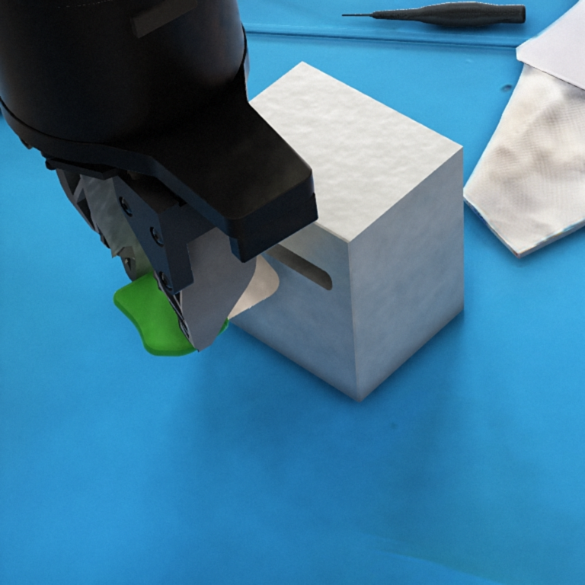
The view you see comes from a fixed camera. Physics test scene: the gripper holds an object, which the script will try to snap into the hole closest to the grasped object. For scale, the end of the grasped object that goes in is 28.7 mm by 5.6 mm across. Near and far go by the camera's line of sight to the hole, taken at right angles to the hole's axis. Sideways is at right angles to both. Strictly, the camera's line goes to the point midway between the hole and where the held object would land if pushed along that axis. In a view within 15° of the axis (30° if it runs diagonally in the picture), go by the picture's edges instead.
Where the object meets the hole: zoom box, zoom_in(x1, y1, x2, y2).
zoom_in(110, 110, 430, 430)
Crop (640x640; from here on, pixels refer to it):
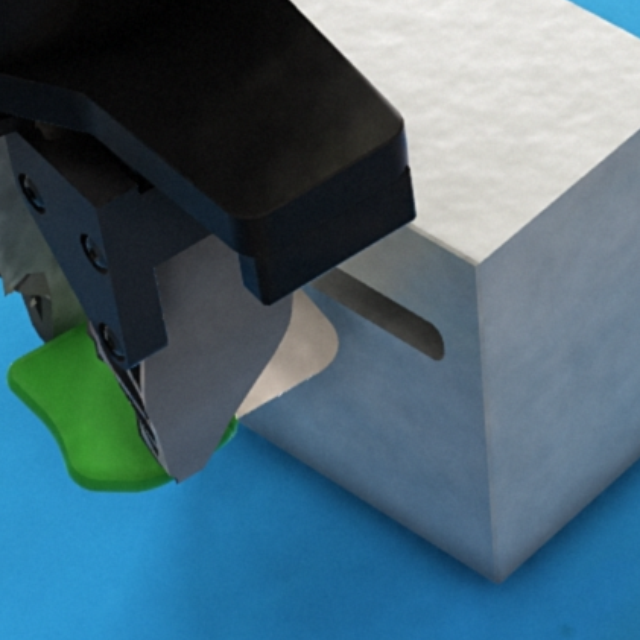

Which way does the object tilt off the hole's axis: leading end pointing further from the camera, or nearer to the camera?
nearer

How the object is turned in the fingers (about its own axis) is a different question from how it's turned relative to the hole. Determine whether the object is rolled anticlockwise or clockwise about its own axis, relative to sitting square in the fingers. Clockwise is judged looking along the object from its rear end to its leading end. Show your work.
Across its leading end, its midline runs from x=265, y=247 to x=345, y=340
Square in the fingers, that would run from x=265, y=259 to x=345, y=328
So it's rolled about 16° clockwise
Final answer: clockwise

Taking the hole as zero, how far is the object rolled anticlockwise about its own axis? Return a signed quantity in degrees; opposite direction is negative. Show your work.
Across its leading end, its midline runs from x=265, y=247 to x=345, y=340
Matched to the hole, that would run from x=265, y=259 to x=345, y=328
So it's rolled about 16° clockwise
Final answer: -16

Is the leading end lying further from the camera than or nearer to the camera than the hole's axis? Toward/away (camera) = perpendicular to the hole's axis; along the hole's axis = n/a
further

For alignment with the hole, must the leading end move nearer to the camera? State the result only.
yes
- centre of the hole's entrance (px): x=368, y=303
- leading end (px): x=305, y=293
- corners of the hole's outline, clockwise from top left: x=291, y=240, x=443, y=330, x=445, y=366, x=295, y=276
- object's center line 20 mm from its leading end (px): x=201, y=355
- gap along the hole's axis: 2.3 mm
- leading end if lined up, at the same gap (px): x=357, y=311
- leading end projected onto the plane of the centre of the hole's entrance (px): x=315, y=285
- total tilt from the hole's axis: 10 degrees
